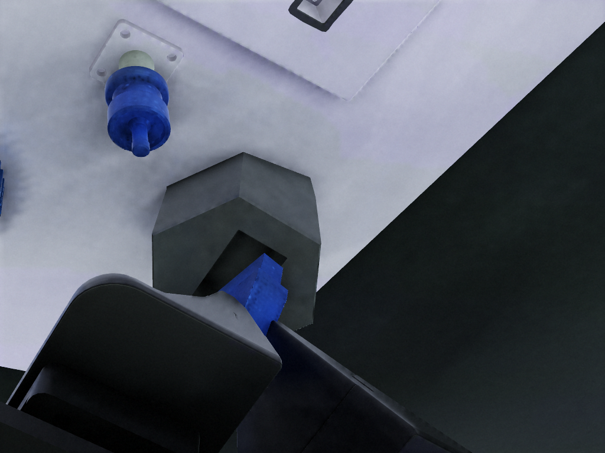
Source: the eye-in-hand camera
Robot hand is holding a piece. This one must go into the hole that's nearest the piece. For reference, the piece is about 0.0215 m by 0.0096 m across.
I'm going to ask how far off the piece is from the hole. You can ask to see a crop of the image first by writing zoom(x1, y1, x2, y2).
zoom(140, 180, 370, 410)
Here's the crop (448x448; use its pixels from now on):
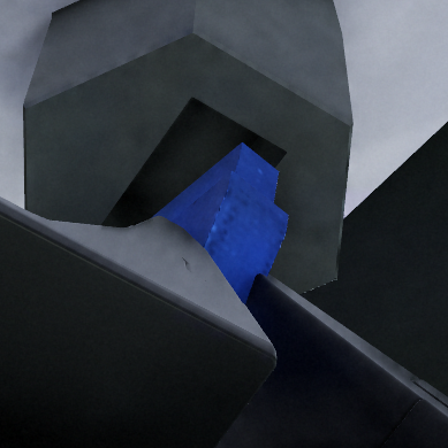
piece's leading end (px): (212, 195)
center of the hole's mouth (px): (185, 197)
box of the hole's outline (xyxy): [86, 96, 287, 291]
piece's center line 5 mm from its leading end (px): (207, 220)
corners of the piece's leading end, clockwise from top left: (148, 219), (242, 142), (279, 171), (185, 246)
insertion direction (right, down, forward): [-0.04, -0.45, 0.89]
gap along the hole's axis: 5.9 mm
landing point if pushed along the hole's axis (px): (214, 173)
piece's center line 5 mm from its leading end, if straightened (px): (211, 216)

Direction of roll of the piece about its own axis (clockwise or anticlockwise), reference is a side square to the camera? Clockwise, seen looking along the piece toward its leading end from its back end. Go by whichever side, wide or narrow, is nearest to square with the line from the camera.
clockwise

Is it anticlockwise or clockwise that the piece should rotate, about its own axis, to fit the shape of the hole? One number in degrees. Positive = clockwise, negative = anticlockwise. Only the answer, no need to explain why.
-10

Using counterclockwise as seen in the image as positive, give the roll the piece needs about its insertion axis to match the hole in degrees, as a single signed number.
10

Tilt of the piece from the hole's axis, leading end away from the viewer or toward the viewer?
toward

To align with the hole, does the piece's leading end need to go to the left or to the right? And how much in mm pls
3.6 mm left

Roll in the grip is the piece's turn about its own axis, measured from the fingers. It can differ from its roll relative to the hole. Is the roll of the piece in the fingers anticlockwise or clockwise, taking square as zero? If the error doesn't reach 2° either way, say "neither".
clockwise

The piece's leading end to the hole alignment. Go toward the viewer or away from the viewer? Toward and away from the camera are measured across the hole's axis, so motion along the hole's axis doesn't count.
away
